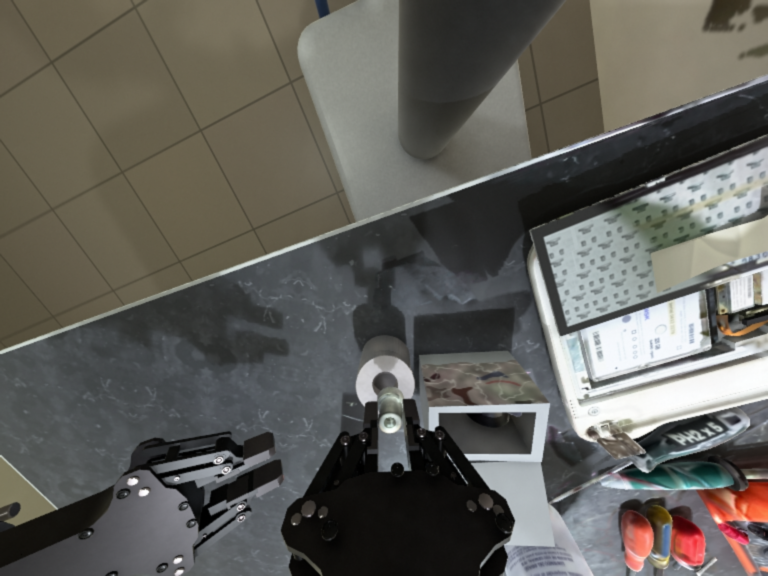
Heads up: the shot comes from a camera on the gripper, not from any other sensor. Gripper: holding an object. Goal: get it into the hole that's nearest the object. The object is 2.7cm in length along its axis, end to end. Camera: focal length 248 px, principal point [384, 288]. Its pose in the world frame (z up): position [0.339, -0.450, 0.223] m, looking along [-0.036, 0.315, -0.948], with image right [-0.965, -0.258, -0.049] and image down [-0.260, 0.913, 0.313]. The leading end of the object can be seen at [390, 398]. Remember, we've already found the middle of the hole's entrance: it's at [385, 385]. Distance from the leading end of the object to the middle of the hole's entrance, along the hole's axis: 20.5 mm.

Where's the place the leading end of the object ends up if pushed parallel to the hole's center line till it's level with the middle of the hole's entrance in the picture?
[388, 388]

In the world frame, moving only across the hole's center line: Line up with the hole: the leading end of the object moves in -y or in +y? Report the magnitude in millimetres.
-y, 1.6 mm

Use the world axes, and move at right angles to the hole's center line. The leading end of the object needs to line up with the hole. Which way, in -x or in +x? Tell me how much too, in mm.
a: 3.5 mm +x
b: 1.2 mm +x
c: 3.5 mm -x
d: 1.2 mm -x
a

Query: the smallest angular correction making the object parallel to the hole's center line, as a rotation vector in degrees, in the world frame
[13, 3, 1]

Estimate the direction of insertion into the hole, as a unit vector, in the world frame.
[0.00, 0.35, -0.94]

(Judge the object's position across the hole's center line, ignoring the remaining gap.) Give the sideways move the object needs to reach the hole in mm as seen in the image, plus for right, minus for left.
-2.5 mm

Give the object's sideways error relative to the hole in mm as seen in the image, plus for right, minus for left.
+2.5 mm

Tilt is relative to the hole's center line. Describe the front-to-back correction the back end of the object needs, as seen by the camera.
Leaning toward the camera

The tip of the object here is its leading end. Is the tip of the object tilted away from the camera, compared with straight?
No

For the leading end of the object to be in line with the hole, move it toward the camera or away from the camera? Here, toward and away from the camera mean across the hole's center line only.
toward

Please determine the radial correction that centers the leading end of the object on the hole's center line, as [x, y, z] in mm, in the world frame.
[3.5, -1.6, -0.6]
